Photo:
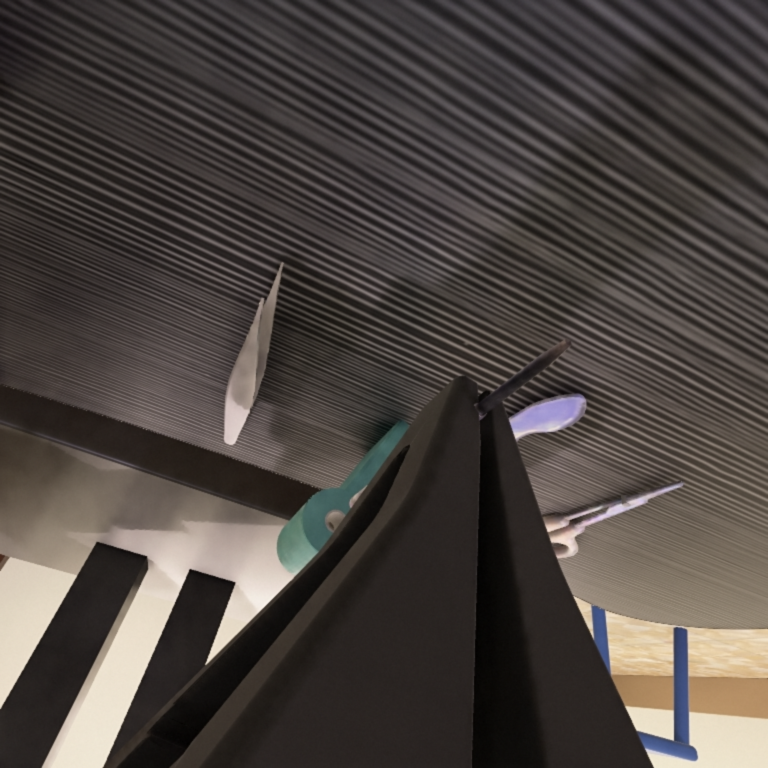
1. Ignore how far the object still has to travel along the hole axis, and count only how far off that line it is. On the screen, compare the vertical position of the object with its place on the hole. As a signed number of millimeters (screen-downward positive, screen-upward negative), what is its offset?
+2 mm
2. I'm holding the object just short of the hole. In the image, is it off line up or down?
down
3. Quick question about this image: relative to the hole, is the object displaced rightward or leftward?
It's displaced leftward.
